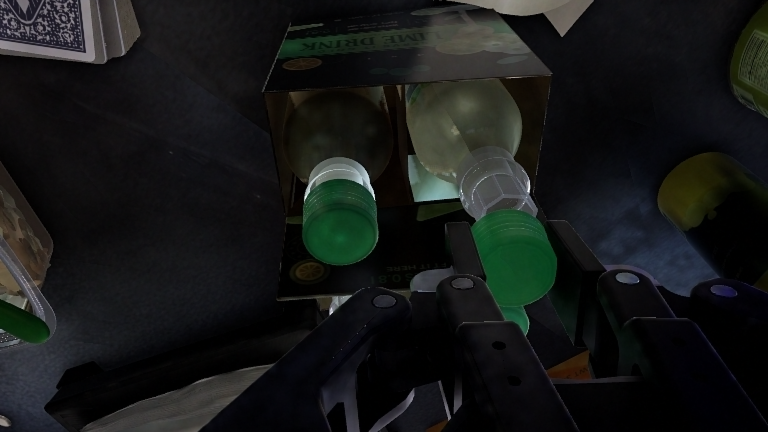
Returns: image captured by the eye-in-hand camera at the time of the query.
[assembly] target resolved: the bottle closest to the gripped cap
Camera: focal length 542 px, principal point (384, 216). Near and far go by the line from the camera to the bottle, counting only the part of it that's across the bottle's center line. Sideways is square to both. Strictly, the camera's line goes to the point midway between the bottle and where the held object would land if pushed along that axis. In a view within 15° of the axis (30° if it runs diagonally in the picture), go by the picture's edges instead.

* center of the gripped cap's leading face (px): (504, 242)
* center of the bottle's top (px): (508, 218)
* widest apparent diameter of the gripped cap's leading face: 81 px
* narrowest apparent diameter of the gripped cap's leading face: 67 px
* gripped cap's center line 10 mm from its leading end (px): (510, 259)
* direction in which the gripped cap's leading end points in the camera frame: [0.02, -0.48, 0.88]
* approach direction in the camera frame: [-0.08, -0.56, 0.83]
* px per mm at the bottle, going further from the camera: 2.4
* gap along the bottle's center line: 12.6 mm
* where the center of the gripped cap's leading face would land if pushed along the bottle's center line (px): (494, 219)
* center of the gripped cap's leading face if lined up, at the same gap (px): (518, 241)
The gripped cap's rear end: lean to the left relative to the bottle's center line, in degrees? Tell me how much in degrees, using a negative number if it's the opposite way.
2.9
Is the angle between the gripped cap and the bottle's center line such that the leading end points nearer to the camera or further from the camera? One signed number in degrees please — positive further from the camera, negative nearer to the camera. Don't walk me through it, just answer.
7.6
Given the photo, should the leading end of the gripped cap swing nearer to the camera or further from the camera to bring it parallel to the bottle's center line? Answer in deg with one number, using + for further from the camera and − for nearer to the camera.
-7.6
